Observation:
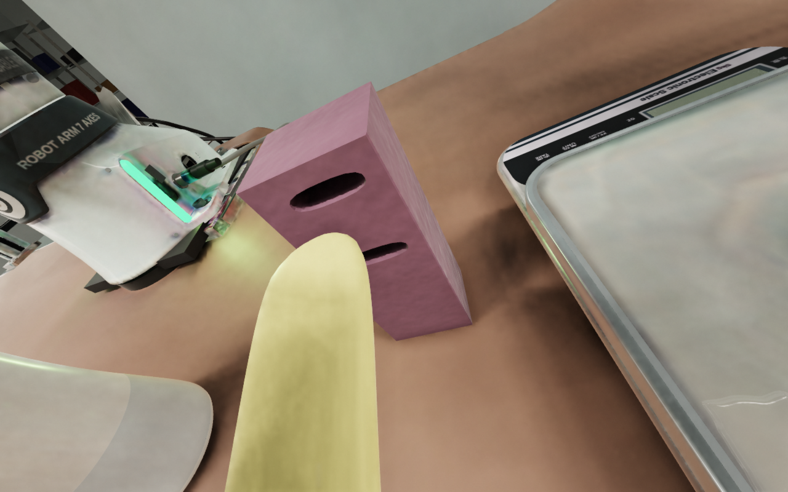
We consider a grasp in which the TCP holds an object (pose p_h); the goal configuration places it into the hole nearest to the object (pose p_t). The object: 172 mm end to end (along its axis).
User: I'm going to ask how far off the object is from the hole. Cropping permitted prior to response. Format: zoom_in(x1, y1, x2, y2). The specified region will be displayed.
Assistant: zoom_in(50, 42, 500, 492)
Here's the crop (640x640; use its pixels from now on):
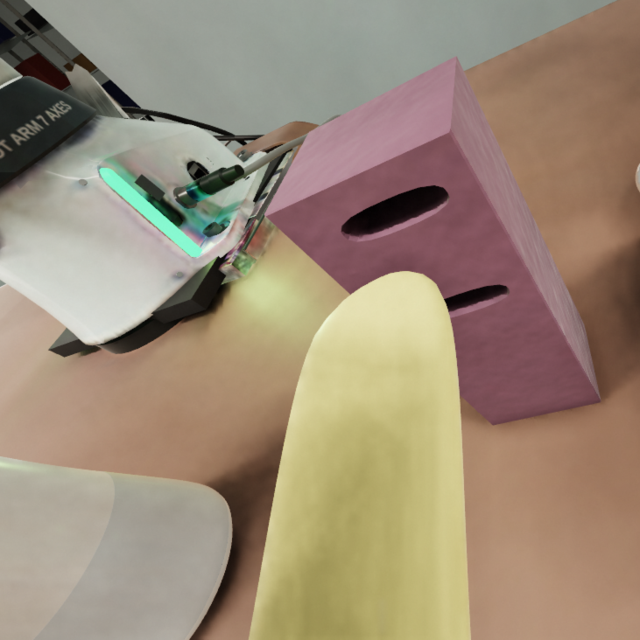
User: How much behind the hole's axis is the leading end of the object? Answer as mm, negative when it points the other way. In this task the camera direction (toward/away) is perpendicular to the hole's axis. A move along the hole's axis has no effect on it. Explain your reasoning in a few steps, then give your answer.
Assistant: Leading end at [378, 285], hole at [393, 215]
Gap along the axis ≈ 18.9 mm
Pushed straight in, it lands at [393, 213]
Its miss has a component of 1.4 px toward the viewer
Scale that way ≈ 4.03 px/mm
Offset = 1.4 / 4.03 = 0.3 mm
So: -0.3
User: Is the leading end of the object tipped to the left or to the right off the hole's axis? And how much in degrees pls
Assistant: Left, 4°
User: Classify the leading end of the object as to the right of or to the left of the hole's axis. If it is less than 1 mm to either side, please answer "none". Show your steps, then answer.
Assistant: Leading end at [378, 285], hole at [393, 215]
Gap along the axis ≈ 18.9 mm
Pushed straight in, it lands at [393, 213]
Its miss has a component of 0.3 px to the left
Scale that way ≈ 5.34 px/mm
Offset = 0.3 / 5.34 = 0.1 mm
So: none
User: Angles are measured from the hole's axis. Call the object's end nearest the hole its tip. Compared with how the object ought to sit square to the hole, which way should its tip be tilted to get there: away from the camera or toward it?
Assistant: Toward it
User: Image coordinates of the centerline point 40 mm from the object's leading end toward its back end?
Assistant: [356, 552]
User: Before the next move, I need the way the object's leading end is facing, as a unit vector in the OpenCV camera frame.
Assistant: [-0.17, -0.59, 0.79]
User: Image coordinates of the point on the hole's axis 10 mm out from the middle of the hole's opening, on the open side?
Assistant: [385, 250]
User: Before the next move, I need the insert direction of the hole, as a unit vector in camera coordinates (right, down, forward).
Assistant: [-0.02, -0.75, 0.67]
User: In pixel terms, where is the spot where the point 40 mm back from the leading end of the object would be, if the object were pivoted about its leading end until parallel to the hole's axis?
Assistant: [314, 584]
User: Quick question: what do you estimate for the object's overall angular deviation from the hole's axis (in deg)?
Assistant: 14°
